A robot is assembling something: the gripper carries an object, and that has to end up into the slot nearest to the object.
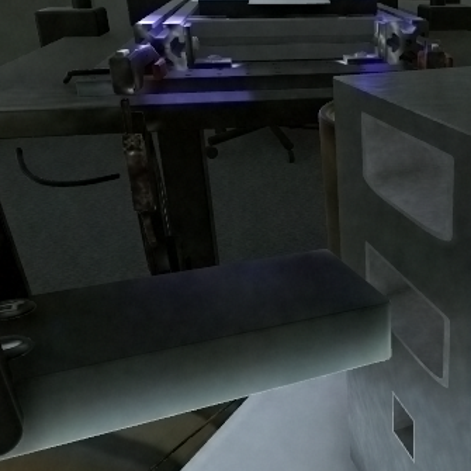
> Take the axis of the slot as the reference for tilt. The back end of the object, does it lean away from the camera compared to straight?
No
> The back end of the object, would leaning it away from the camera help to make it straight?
Yes
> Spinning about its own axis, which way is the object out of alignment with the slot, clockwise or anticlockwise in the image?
It's out anticlockwise.
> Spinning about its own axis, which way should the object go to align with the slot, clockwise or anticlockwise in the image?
It should go clockwise.
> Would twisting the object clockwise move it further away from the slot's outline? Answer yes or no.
No
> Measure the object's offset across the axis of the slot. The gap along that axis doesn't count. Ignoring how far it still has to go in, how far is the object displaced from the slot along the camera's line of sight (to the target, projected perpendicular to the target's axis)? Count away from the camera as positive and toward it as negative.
+3.2 mm
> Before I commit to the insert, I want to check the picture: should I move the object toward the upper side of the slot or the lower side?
Move it toward the lower side in the picture.
